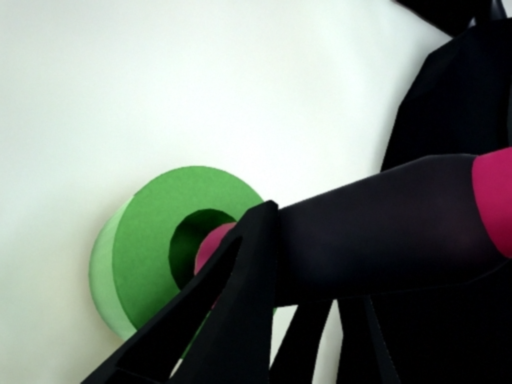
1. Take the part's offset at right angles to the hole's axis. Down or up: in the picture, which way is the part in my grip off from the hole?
down

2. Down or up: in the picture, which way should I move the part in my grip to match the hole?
up

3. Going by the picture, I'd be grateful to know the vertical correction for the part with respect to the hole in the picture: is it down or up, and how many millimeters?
Up, 8.0 mm

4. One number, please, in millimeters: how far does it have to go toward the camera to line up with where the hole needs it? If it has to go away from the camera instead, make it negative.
+7.0 mm

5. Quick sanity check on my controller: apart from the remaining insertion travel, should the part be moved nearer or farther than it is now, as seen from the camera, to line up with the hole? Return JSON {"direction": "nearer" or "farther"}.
{"direction": "nearer"}
